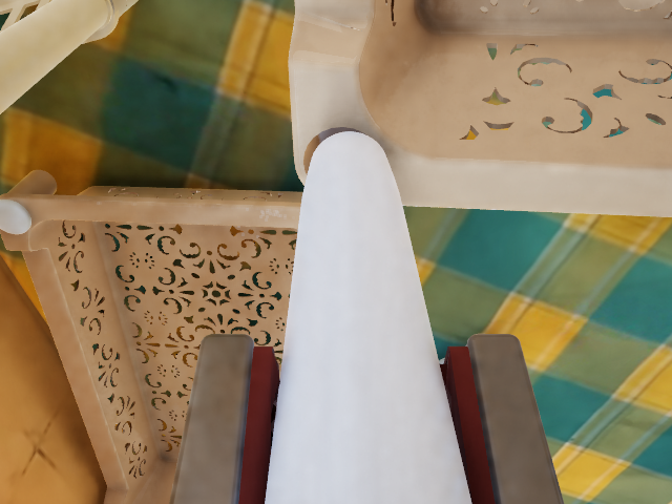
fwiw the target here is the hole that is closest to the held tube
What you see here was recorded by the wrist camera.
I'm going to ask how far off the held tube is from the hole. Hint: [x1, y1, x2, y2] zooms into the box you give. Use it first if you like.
[170, 70, 540, 440]
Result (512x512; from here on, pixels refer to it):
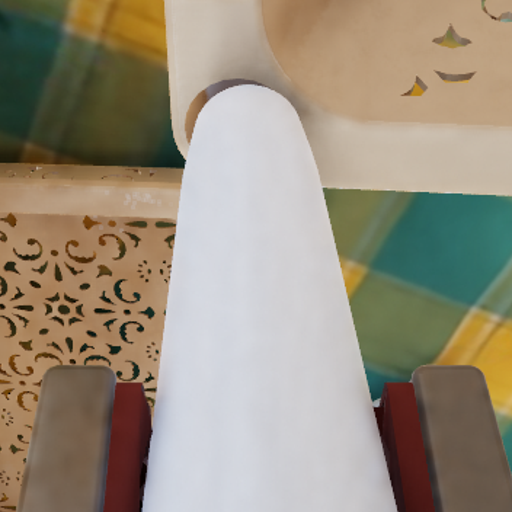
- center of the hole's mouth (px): (240, 129)
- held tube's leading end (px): (248, 136)
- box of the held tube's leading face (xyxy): [193, 83, 302, 186]
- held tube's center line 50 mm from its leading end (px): (258, 329)
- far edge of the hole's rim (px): (231, 176)
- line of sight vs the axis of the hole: 29°
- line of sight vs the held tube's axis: 21°
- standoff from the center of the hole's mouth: 6.1 mm
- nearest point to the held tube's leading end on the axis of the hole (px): (236, 150)
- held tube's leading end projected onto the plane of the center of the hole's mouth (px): (251, 116)
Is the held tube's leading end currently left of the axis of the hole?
no
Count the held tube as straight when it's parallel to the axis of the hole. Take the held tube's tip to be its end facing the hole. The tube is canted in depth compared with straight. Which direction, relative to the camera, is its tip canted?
Away from the camera
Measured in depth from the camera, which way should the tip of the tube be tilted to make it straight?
Toward the camera
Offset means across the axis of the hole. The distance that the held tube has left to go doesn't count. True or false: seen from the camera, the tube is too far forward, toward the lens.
True
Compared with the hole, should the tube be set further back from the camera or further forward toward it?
Further back
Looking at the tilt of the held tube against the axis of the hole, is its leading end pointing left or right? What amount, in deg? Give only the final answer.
left, 5°
